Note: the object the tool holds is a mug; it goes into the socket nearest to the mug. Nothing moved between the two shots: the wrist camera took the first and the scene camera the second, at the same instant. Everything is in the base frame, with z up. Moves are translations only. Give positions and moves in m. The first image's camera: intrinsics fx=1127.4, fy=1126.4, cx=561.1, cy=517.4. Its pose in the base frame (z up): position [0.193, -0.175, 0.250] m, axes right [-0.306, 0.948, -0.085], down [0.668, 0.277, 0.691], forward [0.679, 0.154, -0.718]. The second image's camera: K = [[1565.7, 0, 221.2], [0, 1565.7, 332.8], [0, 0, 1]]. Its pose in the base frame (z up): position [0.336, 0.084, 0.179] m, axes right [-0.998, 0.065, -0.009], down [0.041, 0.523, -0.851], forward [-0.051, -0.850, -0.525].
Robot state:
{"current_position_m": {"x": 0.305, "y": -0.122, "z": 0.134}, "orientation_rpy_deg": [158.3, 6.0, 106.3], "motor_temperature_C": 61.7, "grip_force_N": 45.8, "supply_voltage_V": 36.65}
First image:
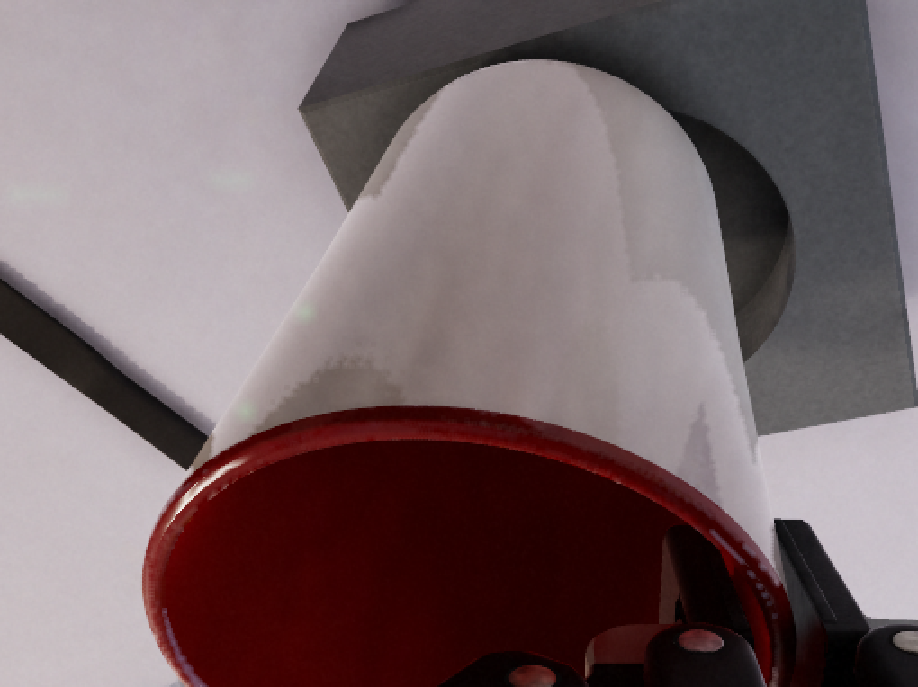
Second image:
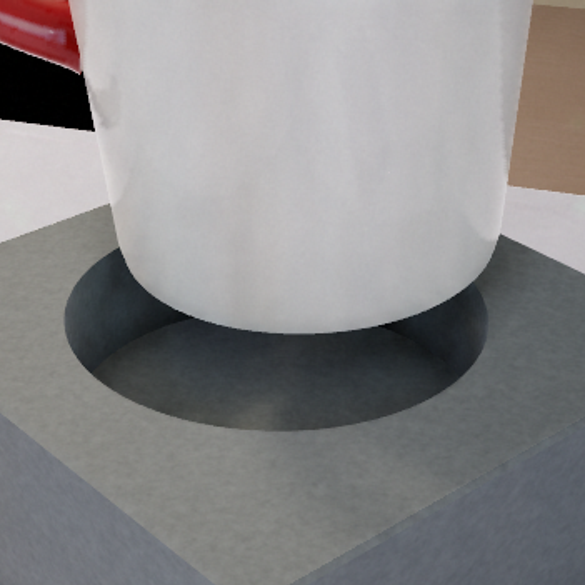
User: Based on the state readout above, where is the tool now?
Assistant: {"x": 0.305, "y": -0.122, "z": 0.134}
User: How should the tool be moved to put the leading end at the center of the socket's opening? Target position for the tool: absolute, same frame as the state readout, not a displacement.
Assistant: {"x": 0.313, "y": -0.103, "z": 0.130}
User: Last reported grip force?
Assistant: 45.8 N
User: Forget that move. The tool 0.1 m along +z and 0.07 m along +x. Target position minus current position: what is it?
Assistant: {"x": 0.070, "y": 0.000, "z": 0.100}
